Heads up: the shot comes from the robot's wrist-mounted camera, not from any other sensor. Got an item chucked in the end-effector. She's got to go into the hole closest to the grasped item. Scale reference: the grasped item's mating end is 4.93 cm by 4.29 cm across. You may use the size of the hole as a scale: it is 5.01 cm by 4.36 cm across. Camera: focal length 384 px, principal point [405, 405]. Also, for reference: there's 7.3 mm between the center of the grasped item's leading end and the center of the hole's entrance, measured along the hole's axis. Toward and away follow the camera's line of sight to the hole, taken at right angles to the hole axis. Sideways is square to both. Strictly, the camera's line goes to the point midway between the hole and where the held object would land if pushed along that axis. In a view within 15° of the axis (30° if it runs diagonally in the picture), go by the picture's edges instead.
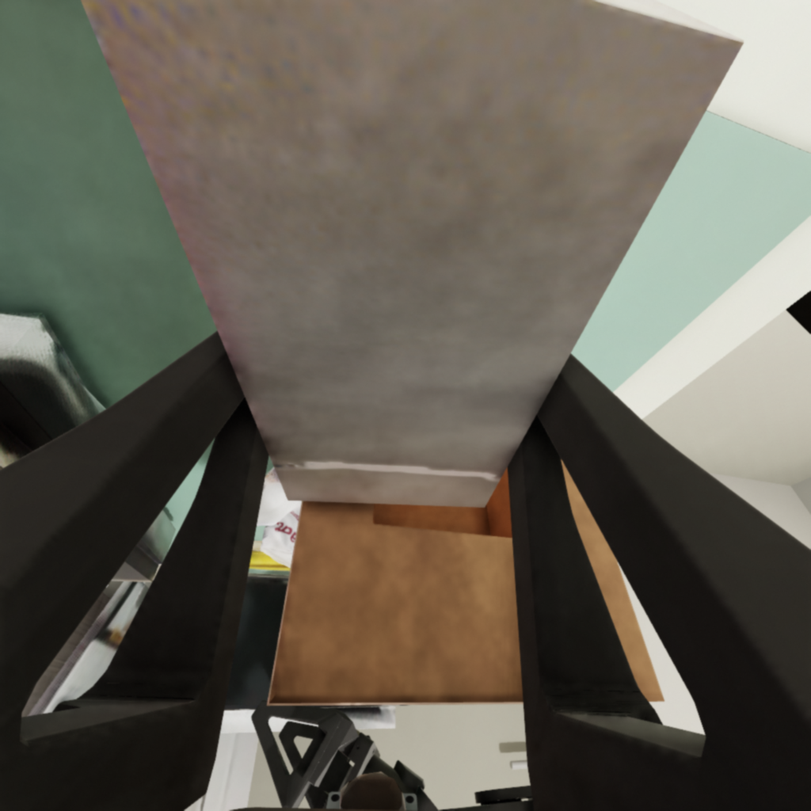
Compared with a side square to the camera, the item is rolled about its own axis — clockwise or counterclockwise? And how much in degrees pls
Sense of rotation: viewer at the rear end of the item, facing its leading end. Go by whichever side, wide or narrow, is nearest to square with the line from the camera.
Clockwise, 2°

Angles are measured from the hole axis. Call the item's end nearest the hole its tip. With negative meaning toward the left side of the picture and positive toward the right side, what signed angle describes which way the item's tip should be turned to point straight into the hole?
-12°

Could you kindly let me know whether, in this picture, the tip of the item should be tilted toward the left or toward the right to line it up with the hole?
The tip should be tilted toward the left.

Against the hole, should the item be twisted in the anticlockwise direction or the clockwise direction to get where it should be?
anticlockwise

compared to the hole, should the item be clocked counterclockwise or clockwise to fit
counterclockwise

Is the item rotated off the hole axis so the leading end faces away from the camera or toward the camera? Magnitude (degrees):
Away, 9°

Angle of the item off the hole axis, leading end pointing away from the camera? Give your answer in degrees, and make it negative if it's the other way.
9

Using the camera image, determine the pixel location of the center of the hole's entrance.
[456, 462]

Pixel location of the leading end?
[390, 431]

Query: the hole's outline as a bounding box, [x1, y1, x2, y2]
[372, 393, 545, 541]

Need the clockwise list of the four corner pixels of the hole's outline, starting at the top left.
[378, 393], [516, 418], [545, 541], [372, 523]

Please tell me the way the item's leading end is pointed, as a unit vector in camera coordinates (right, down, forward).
[-0.03, 0.60, 0.80]

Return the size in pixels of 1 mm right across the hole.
3.3

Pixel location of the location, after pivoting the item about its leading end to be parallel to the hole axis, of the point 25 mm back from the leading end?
[418, 372]

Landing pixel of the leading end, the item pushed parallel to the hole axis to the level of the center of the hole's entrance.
[384, 445]
